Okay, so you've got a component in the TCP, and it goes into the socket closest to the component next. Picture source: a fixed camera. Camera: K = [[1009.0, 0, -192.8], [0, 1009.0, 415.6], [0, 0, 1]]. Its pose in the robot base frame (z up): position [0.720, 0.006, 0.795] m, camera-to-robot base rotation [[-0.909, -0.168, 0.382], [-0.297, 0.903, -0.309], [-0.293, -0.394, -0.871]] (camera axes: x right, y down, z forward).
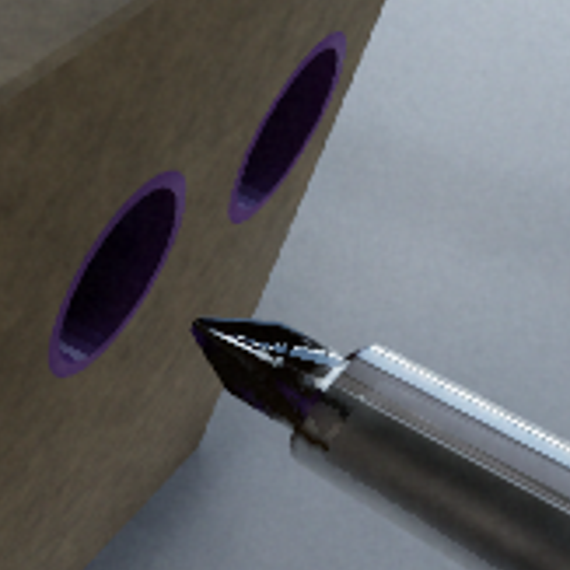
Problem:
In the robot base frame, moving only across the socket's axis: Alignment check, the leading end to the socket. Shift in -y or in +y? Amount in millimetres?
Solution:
0 mm
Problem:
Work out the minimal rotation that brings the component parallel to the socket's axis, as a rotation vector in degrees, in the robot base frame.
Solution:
[-3, -7, 5]
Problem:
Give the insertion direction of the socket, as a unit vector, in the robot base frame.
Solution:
[0.91, -0.41, 0.00]
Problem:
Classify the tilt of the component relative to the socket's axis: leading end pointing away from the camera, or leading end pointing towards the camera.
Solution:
away
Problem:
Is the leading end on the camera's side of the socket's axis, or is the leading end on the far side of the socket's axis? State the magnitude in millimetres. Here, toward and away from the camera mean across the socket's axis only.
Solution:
1 mm to the far side
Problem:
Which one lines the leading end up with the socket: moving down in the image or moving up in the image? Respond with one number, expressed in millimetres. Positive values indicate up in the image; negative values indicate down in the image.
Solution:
0
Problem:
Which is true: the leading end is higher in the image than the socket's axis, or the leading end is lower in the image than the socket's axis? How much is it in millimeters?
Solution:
0 mm
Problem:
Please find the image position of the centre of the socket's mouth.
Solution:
[118, 278]
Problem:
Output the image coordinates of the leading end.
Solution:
[194, 323]
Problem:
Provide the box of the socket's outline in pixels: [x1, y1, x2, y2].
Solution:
[59, 187, 176, 362]
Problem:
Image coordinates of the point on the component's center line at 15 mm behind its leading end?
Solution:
[386, 432]
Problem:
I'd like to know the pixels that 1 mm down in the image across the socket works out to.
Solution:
13.6
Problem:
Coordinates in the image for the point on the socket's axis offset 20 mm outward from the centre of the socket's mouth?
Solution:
[374, 414]
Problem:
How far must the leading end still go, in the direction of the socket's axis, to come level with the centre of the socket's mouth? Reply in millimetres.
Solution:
6 mm
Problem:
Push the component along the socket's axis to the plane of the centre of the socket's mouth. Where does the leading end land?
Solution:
[119, 283]
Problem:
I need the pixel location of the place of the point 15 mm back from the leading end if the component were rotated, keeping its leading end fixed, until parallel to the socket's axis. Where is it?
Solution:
[394, 430]
